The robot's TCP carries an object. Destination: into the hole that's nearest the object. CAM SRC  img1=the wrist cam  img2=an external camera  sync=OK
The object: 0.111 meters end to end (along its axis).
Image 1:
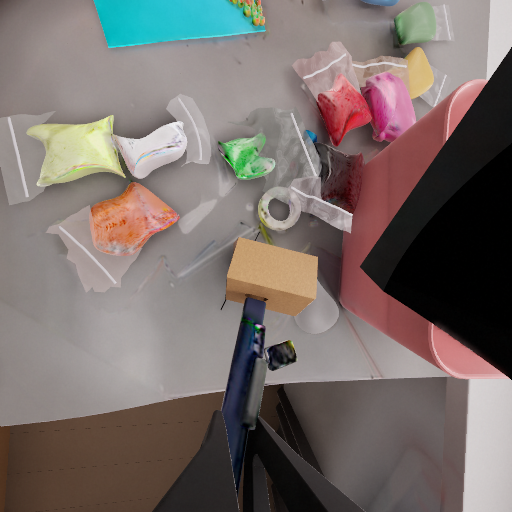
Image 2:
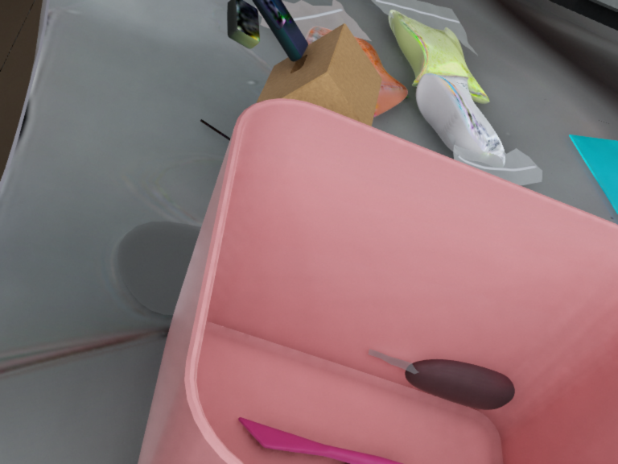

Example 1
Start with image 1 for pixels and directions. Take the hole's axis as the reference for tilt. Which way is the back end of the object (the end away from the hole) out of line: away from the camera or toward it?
Toward it
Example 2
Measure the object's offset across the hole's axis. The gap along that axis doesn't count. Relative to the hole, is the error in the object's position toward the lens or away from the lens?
Toward the lens
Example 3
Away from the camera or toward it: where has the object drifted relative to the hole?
Toward it
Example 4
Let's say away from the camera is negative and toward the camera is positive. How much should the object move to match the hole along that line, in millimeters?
-3 mm
